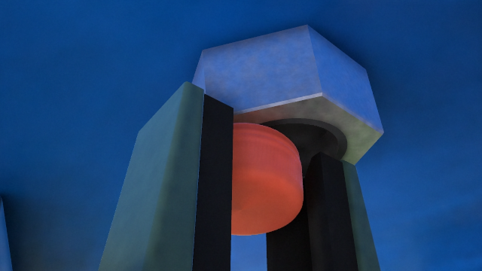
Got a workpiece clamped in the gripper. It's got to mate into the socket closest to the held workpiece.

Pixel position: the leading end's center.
(243, 157)
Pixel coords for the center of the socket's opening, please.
(282, 155)
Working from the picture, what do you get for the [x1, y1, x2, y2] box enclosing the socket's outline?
[225, 123, 338, 181]
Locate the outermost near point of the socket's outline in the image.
(279, 124)
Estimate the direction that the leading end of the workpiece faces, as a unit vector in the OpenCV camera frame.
[0.02, -0.77, 0.64]
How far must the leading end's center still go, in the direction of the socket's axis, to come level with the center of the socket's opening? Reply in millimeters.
4 mm
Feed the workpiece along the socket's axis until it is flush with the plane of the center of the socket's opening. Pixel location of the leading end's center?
(241, 144)
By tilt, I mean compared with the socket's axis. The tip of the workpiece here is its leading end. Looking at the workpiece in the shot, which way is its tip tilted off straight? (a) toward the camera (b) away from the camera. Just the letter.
b
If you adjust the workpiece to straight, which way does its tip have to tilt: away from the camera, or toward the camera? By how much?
Toward the camera, 8 degrees
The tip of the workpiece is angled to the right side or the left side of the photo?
It is angled to the right side.
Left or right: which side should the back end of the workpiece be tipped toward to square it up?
Right
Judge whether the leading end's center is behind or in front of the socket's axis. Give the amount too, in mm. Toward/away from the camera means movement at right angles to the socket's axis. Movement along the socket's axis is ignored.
in front, 8 mm
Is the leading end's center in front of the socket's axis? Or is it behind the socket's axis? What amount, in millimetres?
in front, 8 mm
